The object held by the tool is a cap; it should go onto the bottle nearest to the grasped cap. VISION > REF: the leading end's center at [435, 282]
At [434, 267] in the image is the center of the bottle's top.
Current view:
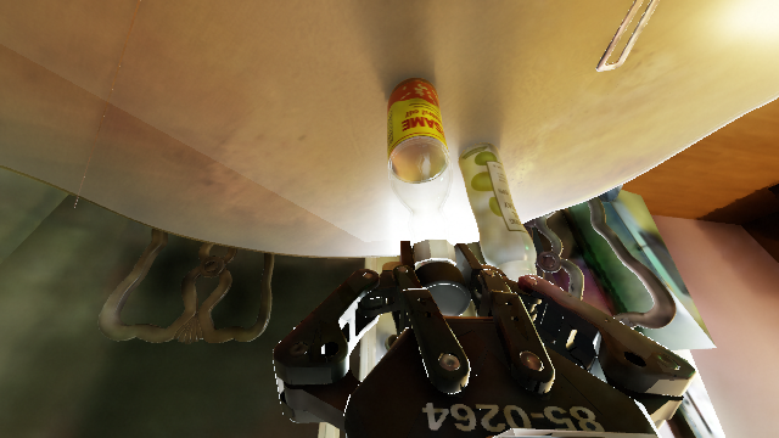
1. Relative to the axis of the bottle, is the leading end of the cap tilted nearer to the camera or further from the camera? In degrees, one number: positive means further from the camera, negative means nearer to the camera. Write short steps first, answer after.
If it were straight, the cap would be seen about 72° from end-on
It's seen about 46° from end-on
Its tail end leans 72 - 46 = 26° nearer to the camera, so its leading end points further from the camera
=> 26

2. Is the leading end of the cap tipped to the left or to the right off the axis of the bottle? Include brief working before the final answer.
Leading end at [435, 282]
10 mm back along its center line: [438, 294]
If it were straight, that would be at [437, 297]
The difference has a component of 1.4 px to the right
At about 1.65 px/mm, that's 1.4 / 1.65 = 0.8 mm
Its tail end leans asin(0.8 / 10) = 5° that way, so its leading end points to the left
=> left

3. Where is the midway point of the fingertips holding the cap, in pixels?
[430, 254]

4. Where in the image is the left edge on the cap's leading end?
[408, 285]

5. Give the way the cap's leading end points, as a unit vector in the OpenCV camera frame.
[-0.01, -0.49, 0.87]

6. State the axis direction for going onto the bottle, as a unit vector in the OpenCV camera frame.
[-0.01, -0.84, 0.55]

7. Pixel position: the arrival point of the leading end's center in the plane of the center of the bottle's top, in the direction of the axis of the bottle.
[433, 267]
